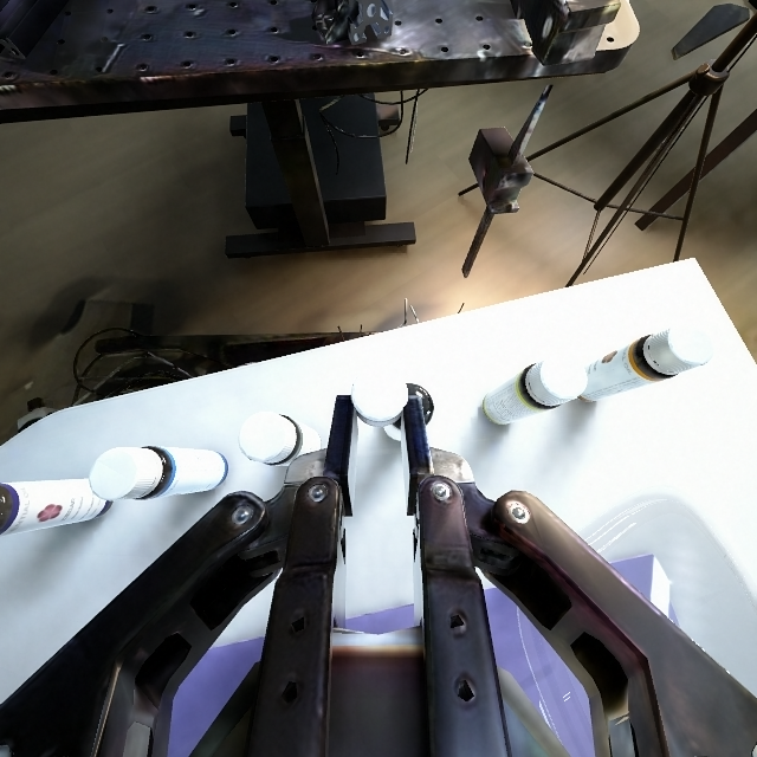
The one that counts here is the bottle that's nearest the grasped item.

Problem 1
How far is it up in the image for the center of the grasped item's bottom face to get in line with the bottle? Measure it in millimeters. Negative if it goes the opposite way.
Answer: 2

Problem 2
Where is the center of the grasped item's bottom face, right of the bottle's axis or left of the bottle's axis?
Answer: left

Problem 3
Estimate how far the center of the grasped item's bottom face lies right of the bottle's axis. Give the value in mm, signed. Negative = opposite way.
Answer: -15

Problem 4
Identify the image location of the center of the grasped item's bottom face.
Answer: (379, 400)

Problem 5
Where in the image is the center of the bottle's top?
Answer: (411, 403)

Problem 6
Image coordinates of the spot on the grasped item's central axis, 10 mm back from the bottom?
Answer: (379, 395)

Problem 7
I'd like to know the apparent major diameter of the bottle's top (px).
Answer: 36

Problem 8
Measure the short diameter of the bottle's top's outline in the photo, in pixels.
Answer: 35

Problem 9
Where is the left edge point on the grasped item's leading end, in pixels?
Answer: (352, 400)

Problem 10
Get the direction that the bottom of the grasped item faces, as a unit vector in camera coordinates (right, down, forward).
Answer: [-0.01, 0.26, 0.97]

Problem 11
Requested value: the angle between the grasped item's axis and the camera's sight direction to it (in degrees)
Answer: 11

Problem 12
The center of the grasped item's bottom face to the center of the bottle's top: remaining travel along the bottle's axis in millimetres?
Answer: Unclear from nearly end-on: probably 8 to 24 mm. A look from the side would help.

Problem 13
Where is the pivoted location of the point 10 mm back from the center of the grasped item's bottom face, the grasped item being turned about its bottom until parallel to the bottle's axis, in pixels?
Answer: (379, 395)

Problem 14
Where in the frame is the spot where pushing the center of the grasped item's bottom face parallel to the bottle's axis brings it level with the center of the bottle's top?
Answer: (379, 407)

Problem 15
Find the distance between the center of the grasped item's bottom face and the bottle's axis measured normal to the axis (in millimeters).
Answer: 15
